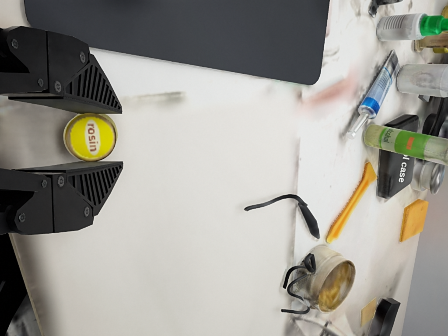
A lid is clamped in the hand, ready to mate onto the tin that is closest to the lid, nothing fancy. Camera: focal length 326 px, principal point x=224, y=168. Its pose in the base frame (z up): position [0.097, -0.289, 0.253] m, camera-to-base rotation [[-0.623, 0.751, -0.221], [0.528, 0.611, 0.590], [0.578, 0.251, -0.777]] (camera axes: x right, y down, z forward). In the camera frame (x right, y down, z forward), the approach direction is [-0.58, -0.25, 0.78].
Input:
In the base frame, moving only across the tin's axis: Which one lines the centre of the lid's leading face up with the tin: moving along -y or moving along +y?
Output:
+y
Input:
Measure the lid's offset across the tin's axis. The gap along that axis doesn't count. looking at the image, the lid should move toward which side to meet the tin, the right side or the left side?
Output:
the right side
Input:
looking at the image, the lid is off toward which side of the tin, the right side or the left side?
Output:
the left side
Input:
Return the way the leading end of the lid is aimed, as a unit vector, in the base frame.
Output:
[0.13, 0.14, -0.98]
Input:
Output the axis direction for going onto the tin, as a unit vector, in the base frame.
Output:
[0.00, 0.00, -1.00]
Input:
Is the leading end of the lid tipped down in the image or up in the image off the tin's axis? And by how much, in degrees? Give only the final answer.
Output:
down, 11 degrees
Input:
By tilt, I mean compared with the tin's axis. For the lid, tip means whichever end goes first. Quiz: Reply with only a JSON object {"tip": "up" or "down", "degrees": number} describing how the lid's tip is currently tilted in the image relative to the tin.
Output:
{"tip": "down", "degrees": 11}
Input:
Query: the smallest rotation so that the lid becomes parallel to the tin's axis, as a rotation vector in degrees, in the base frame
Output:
[-8, 7, 0]
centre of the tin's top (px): x=97, y=135
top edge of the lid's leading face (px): x=85, y=113
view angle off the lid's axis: 12 degrees
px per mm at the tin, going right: 1.6
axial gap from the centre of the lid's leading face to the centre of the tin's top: 4.7 mm
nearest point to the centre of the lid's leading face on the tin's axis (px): x=99, y=136
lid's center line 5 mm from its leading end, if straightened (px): x=91, y=139
